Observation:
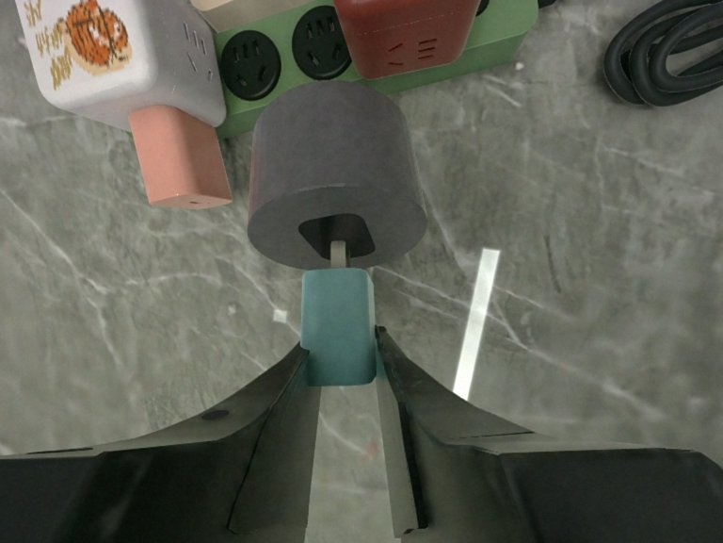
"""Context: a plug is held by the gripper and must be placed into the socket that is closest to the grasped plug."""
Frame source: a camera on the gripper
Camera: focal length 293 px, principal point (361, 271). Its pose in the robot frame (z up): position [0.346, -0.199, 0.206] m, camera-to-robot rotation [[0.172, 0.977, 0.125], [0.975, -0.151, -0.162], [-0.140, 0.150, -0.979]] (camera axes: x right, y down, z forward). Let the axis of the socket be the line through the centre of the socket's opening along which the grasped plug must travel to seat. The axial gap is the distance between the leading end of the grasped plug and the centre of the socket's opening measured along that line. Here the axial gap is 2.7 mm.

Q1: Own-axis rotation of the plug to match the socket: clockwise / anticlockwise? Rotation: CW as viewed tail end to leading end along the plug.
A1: Anticlockwise
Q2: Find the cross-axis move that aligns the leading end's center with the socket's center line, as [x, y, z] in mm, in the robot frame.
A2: [0.0, -0.2, -0.1]
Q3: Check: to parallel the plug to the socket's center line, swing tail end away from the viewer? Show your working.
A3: If it were straight, the plug would be seen about 64° from end-on
It's seen about 72° from end-on
Its tail end leans 72 - 64 = 8° away from the viewer, so its leading end points toward the viewer
So: No
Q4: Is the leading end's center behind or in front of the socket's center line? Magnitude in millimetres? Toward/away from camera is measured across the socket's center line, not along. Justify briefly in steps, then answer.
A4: Leading end at (340, 245), socket at (340, 240)
Gap along the axis ≈ 2.7 mm
Pushed straight in, it lands at (340, 240)
Its miss has a component of 0.1 px toward the viewer
Scale that way ≈ 0.99 px/mm
Offset = 0.1 / 0.99 = 0.1 mm
So: 0.1 mm in front
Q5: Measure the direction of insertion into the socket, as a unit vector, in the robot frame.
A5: [-0.88, 0.00, -0.48]
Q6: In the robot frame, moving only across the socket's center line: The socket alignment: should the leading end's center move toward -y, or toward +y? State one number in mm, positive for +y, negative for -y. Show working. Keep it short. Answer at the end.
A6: Move to the right ≈ -0.2 mm, along [0.12, 0.97, -0.21]
Move away from the viewer ≈ 0.1 mm, along [0.46, -0.24, -0.85]
y: -0.2 × 0.97 + 0.1 × -0.24 = -0.2 mm
So: -0.2
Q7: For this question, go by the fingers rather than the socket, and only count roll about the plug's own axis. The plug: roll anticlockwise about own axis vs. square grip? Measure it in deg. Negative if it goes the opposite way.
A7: +9
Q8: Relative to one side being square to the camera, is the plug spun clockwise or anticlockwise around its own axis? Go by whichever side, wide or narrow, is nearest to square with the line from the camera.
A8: Anticlockwise
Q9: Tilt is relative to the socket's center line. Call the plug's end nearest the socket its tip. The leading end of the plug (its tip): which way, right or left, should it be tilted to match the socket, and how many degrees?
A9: Left, 3°
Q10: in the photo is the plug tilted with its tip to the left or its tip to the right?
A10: right
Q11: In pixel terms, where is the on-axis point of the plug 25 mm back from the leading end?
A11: (341, 299)
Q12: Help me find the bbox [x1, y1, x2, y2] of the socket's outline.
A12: [298, 213, 375, 260]
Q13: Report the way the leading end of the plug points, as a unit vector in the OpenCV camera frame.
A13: [-0.02, -0.97, 0.23]
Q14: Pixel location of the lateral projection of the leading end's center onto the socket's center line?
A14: (340, 245)
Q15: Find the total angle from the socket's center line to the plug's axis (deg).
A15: 8
